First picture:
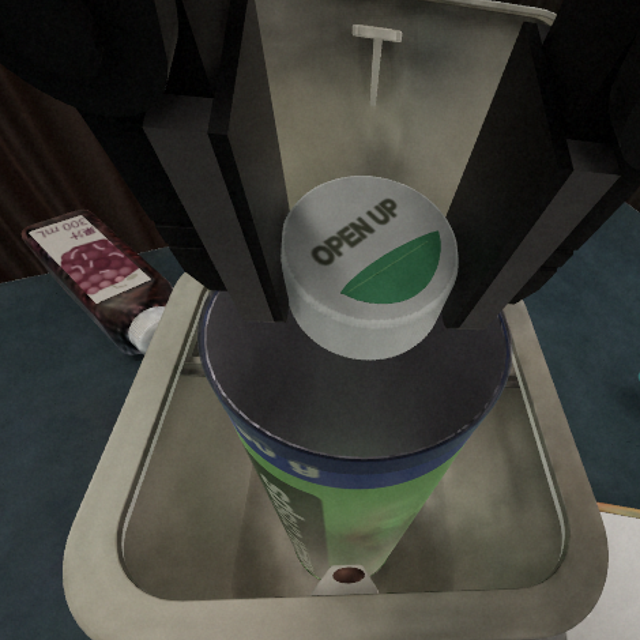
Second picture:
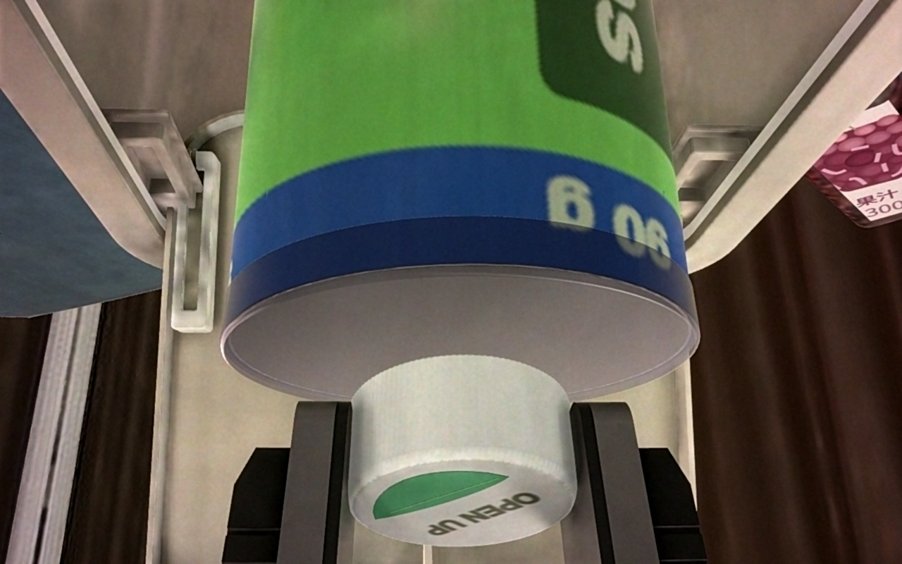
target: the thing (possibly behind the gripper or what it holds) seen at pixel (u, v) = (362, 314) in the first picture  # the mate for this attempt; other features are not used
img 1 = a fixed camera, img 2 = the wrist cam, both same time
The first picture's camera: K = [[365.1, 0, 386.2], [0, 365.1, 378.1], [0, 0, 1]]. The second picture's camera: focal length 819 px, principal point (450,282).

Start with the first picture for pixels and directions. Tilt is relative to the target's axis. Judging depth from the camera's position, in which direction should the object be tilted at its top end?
Away from the camera's position
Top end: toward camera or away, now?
toward
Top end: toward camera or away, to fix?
away
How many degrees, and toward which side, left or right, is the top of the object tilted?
2 degrees, right
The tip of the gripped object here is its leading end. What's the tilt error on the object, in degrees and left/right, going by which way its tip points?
2° left
